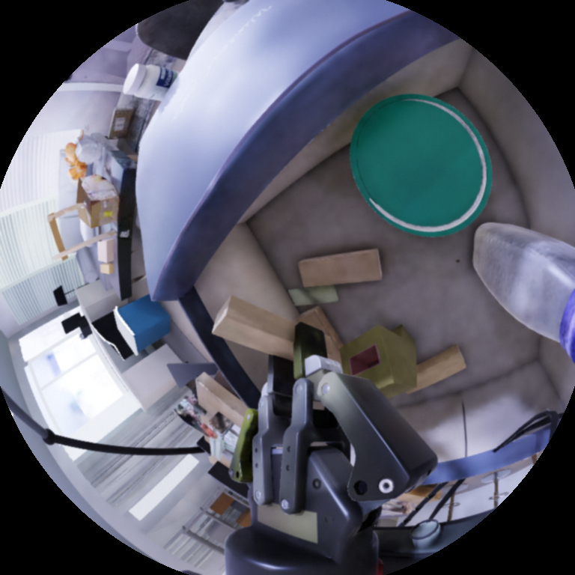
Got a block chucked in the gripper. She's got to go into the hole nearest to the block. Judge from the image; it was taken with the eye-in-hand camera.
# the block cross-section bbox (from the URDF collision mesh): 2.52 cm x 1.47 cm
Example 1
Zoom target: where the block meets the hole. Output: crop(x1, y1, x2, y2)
crop(200, 240, 450, 490)
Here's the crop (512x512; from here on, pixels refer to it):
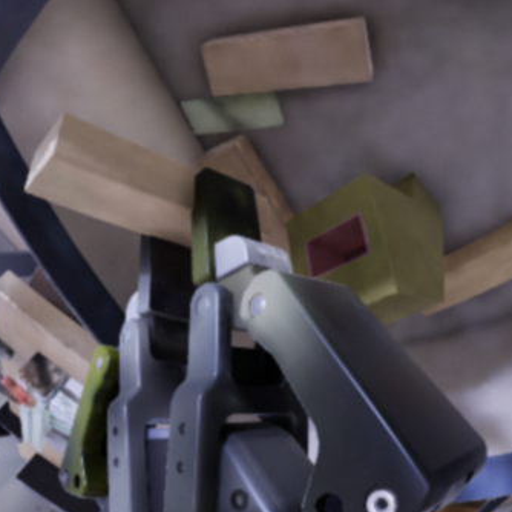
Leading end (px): (245, 229)
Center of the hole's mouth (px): (335, 247)
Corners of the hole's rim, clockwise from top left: (306, 242), (358, 214), (367, 251), (312, 278)
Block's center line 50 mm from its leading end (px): (119, 184)
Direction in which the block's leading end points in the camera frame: [0.83, 0.41, 0.39]
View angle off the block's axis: 52 deg
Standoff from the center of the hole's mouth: 32 mm
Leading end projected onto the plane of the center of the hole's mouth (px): (302, 247)
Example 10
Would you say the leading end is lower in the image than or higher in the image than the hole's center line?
Lower
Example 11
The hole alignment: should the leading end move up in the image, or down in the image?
Up
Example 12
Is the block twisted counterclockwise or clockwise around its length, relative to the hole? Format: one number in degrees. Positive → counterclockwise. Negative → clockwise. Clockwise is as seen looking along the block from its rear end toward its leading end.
-4
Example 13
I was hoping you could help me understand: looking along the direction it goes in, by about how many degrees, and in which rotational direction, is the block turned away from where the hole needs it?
4° clockwise
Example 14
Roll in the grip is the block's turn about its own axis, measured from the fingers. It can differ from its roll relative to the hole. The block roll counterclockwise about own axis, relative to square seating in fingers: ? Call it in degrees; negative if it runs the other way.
-6
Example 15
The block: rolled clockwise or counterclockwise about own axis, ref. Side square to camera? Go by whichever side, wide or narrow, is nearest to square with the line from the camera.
Counterclockwise
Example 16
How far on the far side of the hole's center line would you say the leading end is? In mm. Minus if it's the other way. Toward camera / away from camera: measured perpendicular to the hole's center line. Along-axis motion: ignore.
16
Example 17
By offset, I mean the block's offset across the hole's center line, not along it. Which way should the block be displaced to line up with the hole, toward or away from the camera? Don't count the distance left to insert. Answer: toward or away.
toward
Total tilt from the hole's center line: 1 deg
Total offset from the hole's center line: 17 mm
